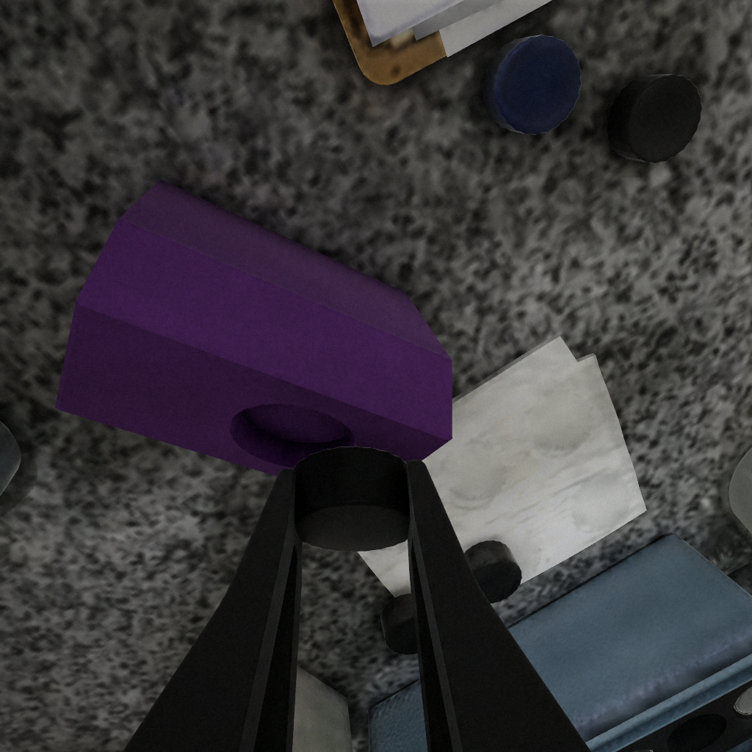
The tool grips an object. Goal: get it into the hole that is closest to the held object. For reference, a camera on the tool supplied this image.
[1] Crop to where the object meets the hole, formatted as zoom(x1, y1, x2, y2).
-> zoom(100, 260, 510, 670)
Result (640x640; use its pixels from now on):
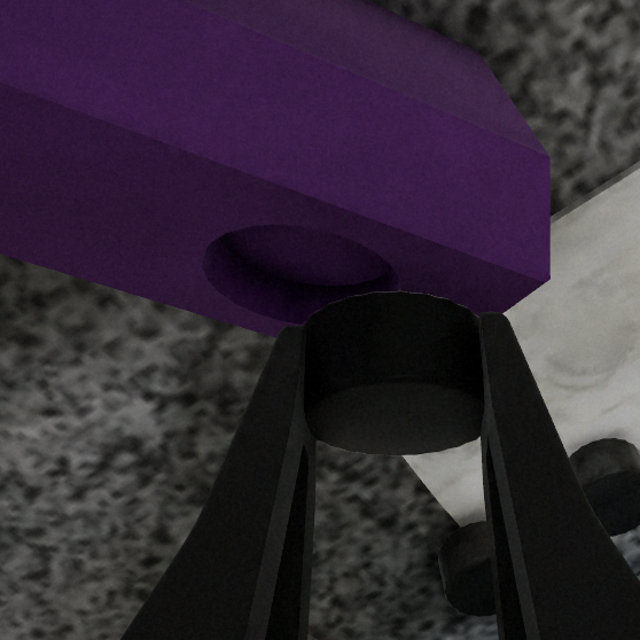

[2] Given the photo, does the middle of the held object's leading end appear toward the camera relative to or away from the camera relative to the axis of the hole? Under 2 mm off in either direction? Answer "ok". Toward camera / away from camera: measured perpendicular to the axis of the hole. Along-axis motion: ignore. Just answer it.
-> toward

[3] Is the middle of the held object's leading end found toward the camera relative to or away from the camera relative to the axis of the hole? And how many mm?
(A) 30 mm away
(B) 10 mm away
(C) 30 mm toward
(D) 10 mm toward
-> D

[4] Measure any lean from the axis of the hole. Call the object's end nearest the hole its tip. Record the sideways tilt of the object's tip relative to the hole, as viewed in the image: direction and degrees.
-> Left, 7°

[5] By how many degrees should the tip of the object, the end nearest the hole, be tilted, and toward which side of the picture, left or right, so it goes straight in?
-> 7° to the right

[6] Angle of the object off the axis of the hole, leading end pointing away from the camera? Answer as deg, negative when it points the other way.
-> 1

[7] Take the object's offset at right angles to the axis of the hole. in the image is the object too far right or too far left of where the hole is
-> too far right
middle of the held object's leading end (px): (394,335)
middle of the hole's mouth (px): (302,279)
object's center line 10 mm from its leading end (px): (395,401)
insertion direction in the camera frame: [0.07, -0.80, 0.60]
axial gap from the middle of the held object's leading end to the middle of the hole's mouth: 13 mm
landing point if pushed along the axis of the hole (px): (402,259)
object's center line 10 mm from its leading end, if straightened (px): (386,401)
